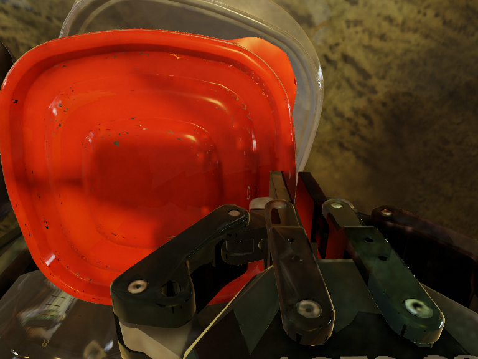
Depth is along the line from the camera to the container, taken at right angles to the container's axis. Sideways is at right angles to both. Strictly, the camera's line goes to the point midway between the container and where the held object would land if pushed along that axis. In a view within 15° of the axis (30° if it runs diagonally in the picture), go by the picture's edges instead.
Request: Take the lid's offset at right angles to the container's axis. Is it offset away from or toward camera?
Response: Away

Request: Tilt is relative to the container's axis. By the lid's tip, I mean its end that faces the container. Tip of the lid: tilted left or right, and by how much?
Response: Right by 3°

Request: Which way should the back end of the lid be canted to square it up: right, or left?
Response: It should be canted right.

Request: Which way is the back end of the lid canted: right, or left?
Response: It's canted left.

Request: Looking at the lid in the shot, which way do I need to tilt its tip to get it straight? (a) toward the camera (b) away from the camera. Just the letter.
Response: a
